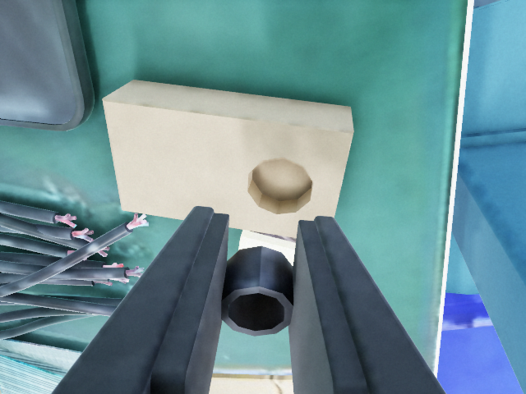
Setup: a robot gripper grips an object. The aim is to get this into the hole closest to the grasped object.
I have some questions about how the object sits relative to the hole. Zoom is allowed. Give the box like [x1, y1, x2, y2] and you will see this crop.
[160, 140, 390, 370]
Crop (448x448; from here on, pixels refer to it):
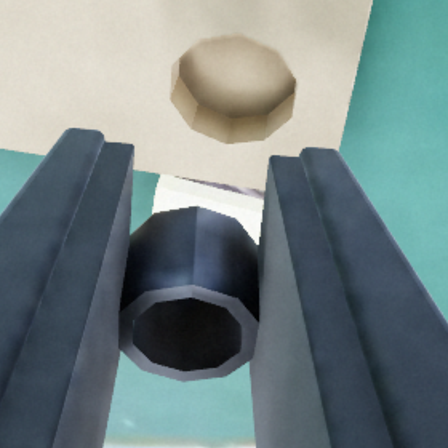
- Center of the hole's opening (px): (232, 91)
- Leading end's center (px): (192, 255)
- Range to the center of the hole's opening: 9.3 cm
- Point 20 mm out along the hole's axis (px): (209, 188)
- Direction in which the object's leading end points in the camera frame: [0.03, -0.56, 0.83]
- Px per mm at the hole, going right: 7.7
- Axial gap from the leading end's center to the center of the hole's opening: 23.1 mm
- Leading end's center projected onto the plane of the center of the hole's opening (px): (220, 135)
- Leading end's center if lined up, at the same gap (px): (205, 207)

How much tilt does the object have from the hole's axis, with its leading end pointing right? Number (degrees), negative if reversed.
-7

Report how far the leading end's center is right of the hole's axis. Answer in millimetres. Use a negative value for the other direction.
-0.2

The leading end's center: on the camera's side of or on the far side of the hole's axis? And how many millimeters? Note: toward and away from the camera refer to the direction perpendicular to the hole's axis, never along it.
Far side, 7.2 mm

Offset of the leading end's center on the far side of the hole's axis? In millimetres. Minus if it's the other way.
7.2
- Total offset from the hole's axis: 7.2 mm
